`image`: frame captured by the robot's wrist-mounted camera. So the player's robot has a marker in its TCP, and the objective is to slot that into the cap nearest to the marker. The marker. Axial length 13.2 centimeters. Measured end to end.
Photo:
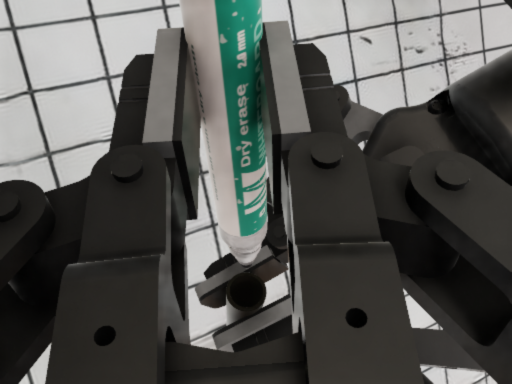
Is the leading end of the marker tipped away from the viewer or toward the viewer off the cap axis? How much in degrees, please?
Toward, 3°
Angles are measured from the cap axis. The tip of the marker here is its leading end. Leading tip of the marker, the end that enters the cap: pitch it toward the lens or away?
Away
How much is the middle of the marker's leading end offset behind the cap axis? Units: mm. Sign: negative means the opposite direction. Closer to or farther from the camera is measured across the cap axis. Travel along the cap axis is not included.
4
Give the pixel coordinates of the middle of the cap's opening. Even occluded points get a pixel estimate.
(246, 290)
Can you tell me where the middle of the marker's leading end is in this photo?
(247, 267)
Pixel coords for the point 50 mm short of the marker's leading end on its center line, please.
(239, 191)
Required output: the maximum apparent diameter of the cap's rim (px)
33 px
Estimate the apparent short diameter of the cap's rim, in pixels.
31 px
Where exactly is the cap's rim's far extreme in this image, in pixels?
(248, 275)
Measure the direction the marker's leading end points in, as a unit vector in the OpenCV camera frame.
[0.03, 0.56, 0.83]
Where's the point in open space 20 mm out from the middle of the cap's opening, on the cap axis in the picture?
(249, 271)
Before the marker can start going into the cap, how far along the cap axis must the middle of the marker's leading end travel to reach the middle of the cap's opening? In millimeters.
14 mm
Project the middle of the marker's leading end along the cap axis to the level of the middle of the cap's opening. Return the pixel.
(245, 280)
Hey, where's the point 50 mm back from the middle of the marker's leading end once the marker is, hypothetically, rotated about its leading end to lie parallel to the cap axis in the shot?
(256, 200)
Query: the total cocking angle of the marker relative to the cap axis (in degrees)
7°
